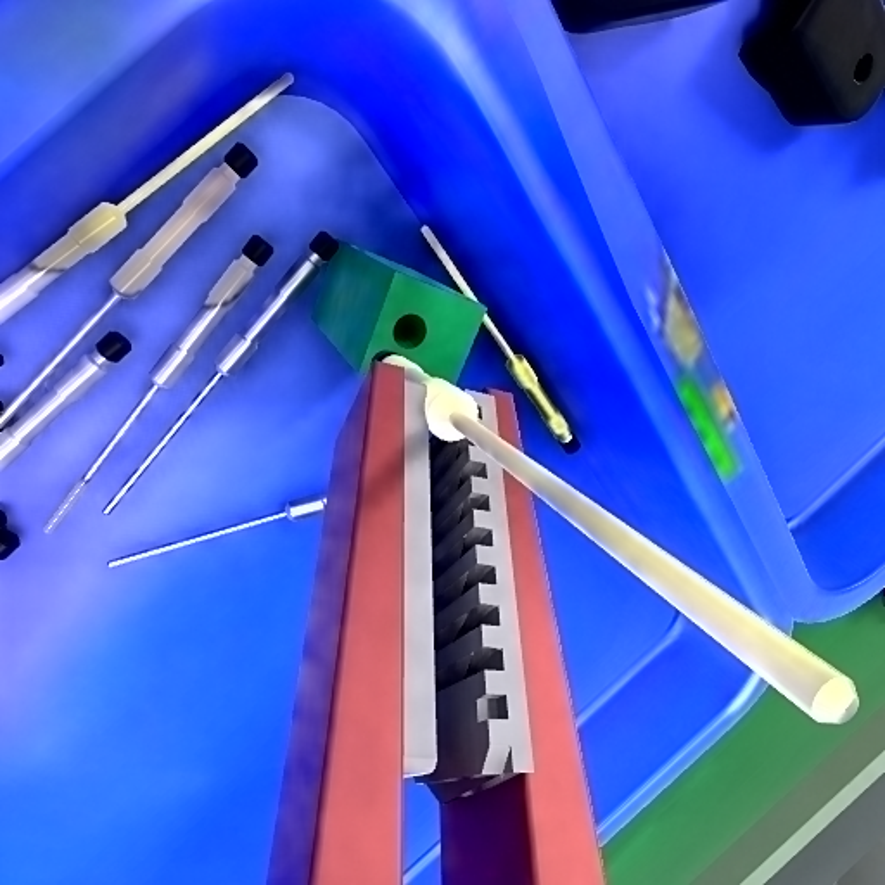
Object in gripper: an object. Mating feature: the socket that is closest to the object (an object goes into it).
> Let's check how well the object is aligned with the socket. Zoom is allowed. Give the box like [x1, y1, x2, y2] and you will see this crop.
[300, 250, 480, 430]
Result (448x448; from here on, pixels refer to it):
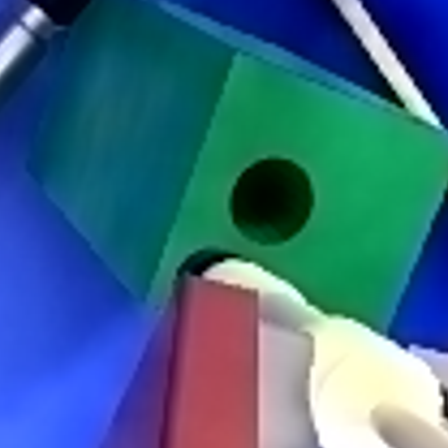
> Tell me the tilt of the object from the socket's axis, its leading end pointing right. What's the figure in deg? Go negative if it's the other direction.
6.9
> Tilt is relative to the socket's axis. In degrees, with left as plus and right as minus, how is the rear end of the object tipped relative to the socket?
+6.9°
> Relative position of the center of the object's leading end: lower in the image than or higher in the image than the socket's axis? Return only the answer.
lower
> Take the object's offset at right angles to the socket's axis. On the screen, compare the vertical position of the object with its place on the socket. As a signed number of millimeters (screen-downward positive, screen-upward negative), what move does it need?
-3.1 mm
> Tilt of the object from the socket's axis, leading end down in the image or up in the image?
down
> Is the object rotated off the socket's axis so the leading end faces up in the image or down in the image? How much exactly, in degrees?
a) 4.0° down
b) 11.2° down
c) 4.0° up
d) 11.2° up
b
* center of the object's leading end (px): [211, 286]
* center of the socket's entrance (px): [272, 201]
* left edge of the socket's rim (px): [229, 207]
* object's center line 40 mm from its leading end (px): [369, 404]
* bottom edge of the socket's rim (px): [273, 245]
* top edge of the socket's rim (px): [271, 157]
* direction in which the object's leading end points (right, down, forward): [-0.28, -0.26, 0.92]
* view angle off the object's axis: 13.2°
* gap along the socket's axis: 8.6 mm
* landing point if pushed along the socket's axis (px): [177, 251]
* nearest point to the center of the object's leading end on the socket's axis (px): [313, 232]
